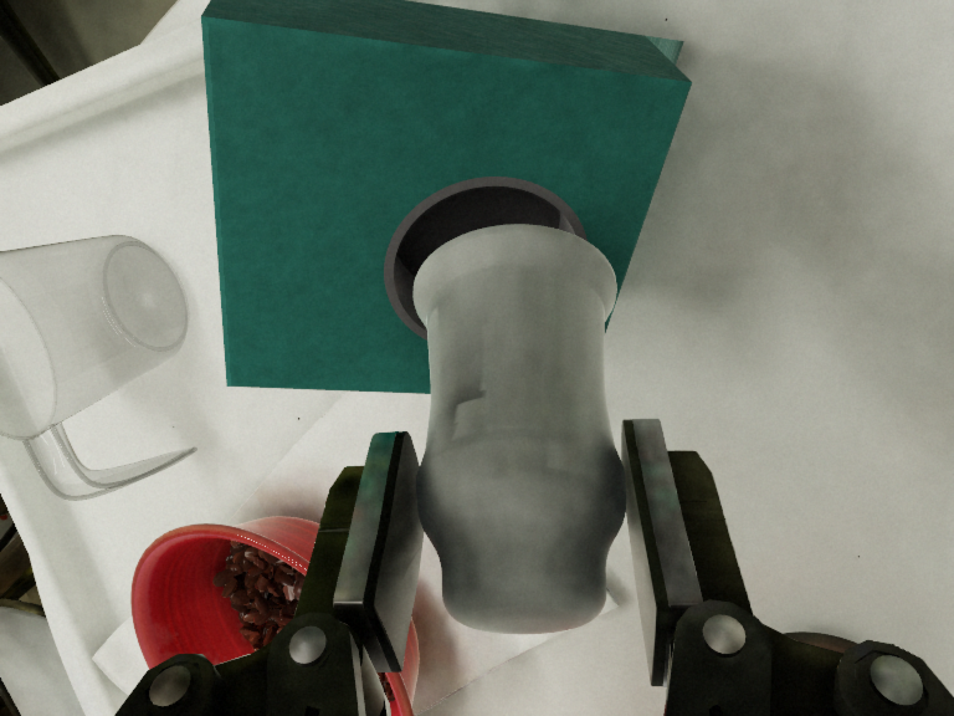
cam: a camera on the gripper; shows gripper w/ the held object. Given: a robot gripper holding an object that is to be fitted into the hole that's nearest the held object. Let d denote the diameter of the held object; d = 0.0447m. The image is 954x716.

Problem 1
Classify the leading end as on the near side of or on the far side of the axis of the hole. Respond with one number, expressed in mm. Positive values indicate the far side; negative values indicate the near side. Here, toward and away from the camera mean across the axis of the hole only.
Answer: -4.4

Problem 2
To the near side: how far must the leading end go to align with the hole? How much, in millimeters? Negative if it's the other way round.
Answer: -4.4

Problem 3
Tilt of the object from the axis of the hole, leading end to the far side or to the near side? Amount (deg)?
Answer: near side, 15.5°

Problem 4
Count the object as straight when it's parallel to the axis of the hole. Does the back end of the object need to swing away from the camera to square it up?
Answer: No

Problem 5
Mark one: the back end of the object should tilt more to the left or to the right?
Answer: right

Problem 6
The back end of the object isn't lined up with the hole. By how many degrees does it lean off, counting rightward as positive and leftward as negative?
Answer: -10.8°
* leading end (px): (514, 291)
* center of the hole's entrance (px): (487, 272)
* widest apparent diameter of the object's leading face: 203 px
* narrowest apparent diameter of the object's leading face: 125 px
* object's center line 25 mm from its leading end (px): (517, 389)
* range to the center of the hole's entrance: 17.7 cm
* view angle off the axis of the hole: 34.1°
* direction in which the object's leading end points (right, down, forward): [0.00, -0.84, 0.54]
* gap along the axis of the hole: 16.6 mm
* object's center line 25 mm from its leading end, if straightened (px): (535, 364)
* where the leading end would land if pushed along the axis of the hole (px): (502, 252)
